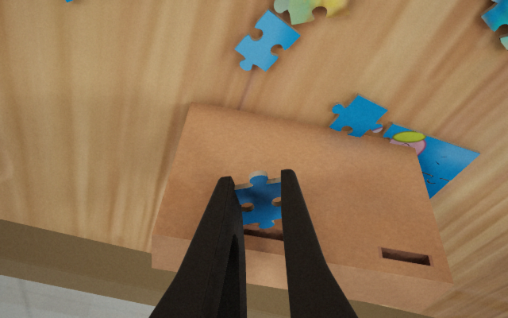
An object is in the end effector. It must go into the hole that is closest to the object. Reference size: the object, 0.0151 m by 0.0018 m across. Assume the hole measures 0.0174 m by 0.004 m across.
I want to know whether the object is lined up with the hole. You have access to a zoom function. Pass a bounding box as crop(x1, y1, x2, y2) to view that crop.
crop(180, 140, 320, 280)
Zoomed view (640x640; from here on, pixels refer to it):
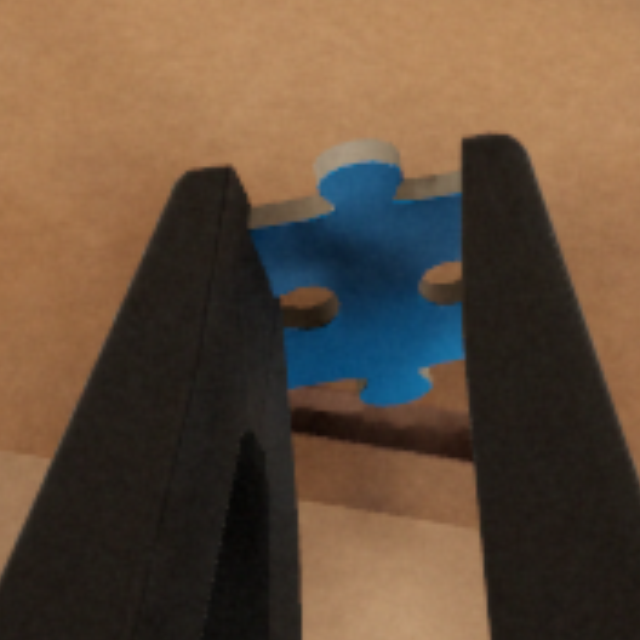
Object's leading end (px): (396, 394)
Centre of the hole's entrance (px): (380, 422)
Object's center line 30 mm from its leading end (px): (355, 151)
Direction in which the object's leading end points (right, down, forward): [0.10, 0.61, 0.79]
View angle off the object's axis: 28.3°
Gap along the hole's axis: 3.9 mm
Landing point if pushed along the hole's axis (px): (384, 423)
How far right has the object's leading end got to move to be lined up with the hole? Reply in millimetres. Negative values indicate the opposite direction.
-0.3
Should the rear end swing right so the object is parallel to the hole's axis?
Yes
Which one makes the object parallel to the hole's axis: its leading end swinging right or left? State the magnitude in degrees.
Left, 14.0°
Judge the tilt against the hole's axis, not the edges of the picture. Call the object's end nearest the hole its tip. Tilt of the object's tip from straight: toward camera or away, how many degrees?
Away, 10.4°
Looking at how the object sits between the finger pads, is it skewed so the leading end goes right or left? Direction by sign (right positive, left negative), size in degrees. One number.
-4.6
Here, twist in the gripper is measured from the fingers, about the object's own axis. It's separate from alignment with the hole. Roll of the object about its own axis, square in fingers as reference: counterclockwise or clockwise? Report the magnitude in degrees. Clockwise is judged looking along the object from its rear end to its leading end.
Counterclockwise, 7.4°
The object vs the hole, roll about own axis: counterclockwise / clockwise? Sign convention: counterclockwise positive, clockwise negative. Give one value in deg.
12.5
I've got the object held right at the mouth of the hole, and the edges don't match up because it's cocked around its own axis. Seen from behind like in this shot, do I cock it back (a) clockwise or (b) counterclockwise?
a
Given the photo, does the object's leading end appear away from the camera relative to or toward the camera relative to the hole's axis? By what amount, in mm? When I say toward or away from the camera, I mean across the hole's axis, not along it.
Away, 0.1 mm
